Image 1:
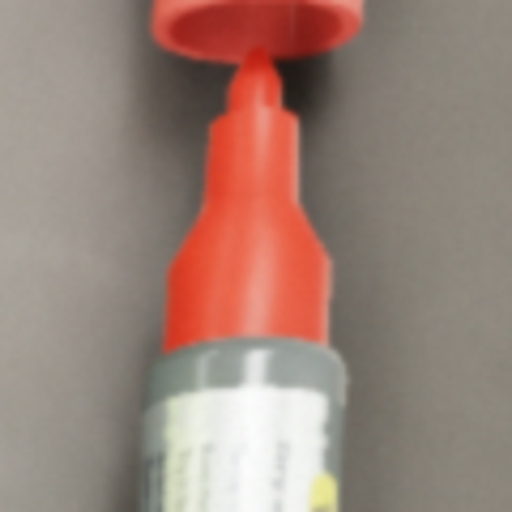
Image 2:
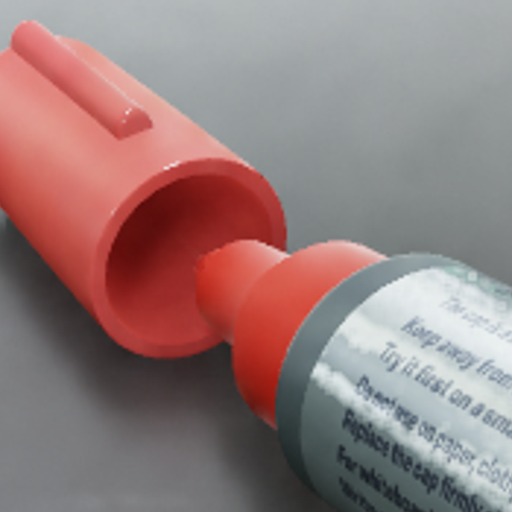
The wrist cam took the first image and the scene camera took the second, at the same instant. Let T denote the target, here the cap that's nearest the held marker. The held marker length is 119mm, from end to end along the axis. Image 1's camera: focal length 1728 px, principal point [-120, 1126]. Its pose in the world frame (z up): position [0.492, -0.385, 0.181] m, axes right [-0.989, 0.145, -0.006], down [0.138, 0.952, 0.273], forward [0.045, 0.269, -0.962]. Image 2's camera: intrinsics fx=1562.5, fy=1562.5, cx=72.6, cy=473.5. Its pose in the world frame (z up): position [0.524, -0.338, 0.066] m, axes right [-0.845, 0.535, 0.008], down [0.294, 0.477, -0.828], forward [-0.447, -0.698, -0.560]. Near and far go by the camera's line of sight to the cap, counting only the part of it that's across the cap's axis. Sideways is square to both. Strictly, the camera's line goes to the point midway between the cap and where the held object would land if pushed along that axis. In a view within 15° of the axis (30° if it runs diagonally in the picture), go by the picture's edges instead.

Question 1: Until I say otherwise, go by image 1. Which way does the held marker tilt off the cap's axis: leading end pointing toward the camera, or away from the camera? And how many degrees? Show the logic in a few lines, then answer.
If it were straight, the held marker would be seen about 74° from end-on
It's seen about 66° from end-on
Its tail end leans 74 - 66 = 8° toward the camera, so its leading end points away from the camera
=> Away, 8 deg
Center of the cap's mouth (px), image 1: [254, 30]
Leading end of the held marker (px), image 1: [256, 48]
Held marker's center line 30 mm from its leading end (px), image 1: [242, 408]
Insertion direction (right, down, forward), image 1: [0.03, -0.96, -0.27]
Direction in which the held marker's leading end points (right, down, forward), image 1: [0.01, -0.99, -0.14]
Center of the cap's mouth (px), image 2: [190, 262]
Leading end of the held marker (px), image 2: [201, 264]
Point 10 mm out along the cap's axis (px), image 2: [248, 316]
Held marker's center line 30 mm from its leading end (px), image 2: [415, 397]
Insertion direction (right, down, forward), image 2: [-0.38, -0.52, 0.76]
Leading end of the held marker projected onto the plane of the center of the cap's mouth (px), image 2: [193, 256]
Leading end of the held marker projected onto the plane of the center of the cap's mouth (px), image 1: [258, 28]
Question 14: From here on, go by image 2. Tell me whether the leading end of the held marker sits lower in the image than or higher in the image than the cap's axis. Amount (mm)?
Higher, 0.5 mm
